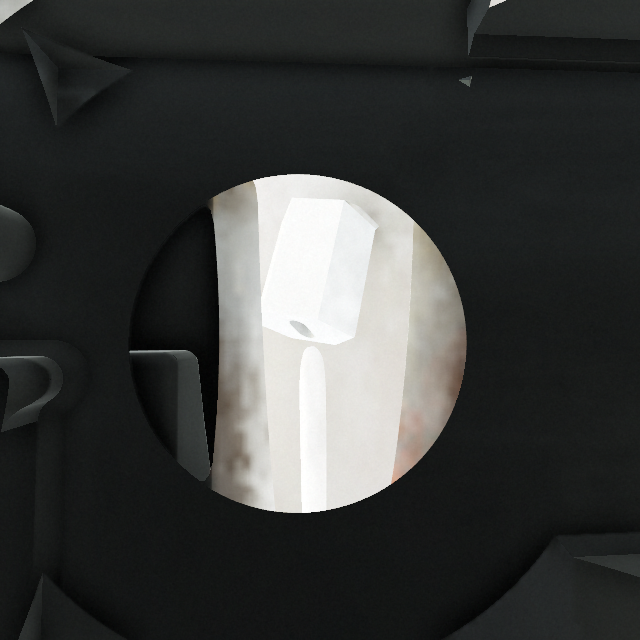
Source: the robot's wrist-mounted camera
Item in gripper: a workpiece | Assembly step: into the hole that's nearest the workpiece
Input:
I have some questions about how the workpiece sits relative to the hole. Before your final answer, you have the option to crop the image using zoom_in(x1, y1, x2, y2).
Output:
zoom_in(130, 250, 470, 590)
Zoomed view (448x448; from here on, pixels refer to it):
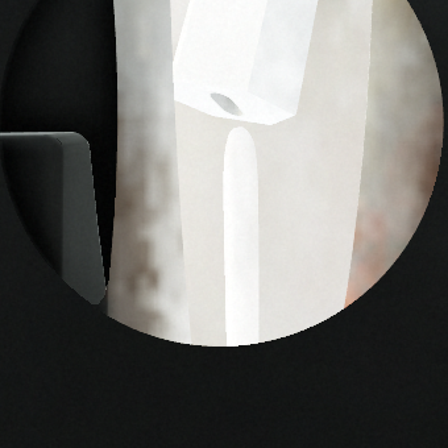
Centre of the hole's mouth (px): [227, 105]
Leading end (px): [241, 127]
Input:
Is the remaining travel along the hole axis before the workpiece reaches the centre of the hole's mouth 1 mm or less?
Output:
No
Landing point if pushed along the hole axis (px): [247, 98]
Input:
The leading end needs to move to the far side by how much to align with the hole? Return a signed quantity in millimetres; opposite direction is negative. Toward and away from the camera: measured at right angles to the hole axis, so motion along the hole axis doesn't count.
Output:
11.5
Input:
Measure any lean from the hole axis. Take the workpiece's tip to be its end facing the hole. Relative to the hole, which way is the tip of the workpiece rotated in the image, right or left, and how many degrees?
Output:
Left, 13 degrees
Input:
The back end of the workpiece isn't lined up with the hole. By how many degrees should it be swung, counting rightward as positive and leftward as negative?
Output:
-13°
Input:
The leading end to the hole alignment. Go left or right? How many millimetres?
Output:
Left, 4.8 mm
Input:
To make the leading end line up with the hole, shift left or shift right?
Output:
Left
